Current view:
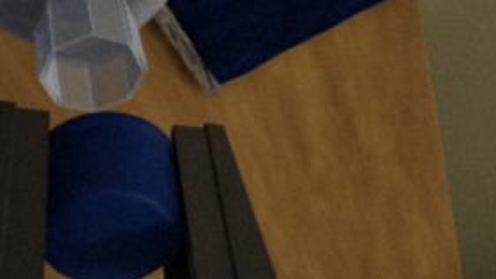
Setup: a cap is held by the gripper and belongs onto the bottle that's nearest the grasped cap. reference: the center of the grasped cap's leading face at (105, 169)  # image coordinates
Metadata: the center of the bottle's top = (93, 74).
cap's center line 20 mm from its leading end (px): (108, 234)
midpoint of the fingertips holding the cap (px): (105, 154)
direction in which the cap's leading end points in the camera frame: [-0.07, -0.67, 0.74]
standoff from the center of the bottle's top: 29.9 mm
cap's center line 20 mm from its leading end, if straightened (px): (116, 240)
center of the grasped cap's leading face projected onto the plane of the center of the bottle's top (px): (91, 81)
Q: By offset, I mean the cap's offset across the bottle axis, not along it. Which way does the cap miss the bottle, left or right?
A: left
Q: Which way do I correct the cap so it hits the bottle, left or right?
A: right
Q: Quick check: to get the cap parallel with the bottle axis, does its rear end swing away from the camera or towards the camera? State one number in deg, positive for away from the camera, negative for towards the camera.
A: +7
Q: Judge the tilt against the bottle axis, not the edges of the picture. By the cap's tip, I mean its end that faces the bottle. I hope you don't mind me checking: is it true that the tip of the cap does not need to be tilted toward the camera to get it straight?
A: No
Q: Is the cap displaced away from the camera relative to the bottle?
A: Yes
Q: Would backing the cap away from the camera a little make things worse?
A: Yes
